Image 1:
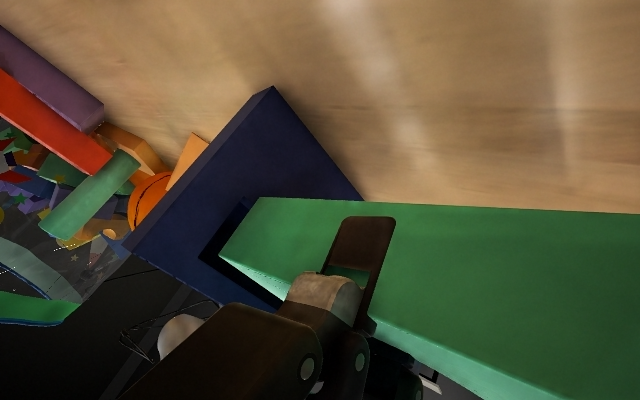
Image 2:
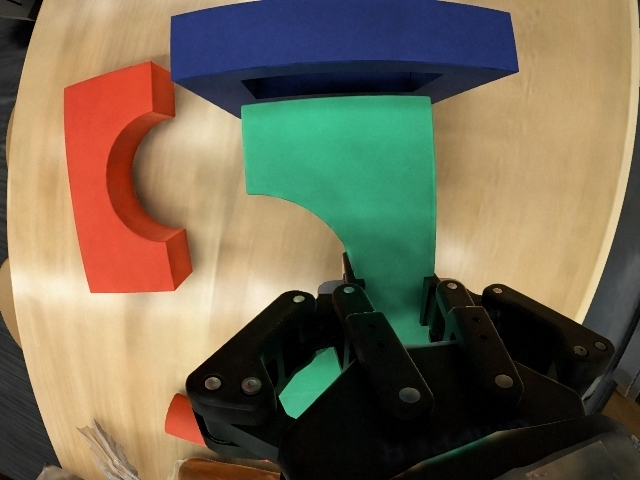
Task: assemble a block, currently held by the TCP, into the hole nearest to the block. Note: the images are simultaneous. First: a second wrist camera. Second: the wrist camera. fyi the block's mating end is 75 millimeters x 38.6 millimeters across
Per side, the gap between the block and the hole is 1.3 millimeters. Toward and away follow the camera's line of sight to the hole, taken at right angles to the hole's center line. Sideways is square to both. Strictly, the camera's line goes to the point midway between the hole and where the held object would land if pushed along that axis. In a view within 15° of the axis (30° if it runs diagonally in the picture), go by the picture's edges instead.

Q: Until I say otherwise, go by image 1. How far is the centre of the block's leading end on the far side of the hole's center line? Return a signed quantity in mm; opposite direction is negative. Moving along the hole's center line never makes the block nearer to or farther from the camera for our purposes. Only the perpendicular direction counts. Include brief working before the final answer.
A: Image 1: leading end at (283, 260), hole at (268, 261)
Image 2: leading end at (334, 103), hole at (340, 84)
Let g be the gap along the axis, d the offset away from image 1's camera, and s the offset downward in image 1
s ≈ -3.3 mm
In image 1 it looks 7.7 mm out along the axis: 0.57 g + 0.82 d + 0.01 s = 7.7
In image 2 it looks 8.4 mm out along the axis: 0.98 g + 0.04 d - 0.21 s = 8.4
Solving: g = 7.7 mm, d = 4.1 mm
Final answer: 4.1
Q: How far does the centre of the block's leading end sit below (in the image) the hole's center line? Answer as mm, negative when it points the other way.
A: -3.3
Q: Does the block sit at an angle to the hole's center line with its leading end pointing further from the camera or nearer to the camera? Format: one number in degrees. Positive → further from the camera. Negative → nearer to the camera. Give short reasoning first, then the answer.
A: If it were straight, the block would be seen about 37° from end-on
It's seen about 37° from end-on
Its back end leans 37 - 37 = 0°
Final answer: 0
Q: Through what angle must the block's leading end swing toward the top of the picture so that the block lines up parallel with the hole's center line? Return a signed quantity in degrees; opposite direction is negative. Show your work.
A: Leading end at (283, 260)
50 mm back along its center line: (343, 278)
If it were straight, that would be at (343, 278)
The difference has a component of 0.3 px toward the bottom of the picture
At about 2.15 px/mm, that's 0.3 / 2.15 = 0.1 mm
Its back end leans asin(0.1 / 50) = 0° that way
Final answer: 0
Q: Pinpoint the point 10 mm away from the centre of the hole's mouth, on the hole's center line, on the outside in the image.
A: (278, 264)
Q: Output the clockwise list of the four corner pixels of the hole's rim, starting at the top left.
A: (243, 195), (321, 264), (291, 319), (196, 257)
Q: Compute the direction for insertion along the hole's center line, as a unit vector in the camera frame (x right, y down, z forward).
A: [-0.67, -0.02, 0.74]
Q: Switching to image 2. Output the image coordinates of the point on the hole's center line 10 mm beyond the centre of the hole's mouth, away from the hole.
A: (342, 106)
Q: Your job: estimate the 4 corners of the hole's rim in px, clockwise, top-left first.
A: (239, 80), (444, 73), (413, 92), (256, 99)
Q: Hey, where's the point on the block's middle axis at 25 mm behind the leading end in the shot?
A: (337, 159)
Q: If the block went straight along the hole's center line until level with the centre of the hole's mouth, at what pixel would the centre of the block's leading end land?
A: (332, 86)
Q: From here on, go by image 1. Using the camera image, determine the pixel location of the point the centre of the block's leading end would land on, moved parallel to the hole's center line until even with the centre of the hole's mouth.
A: (275, 258)
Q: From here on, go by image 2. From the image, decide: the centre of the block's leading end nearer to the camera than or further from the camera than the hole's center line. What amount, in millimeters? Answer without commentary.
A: 4.0 mm further
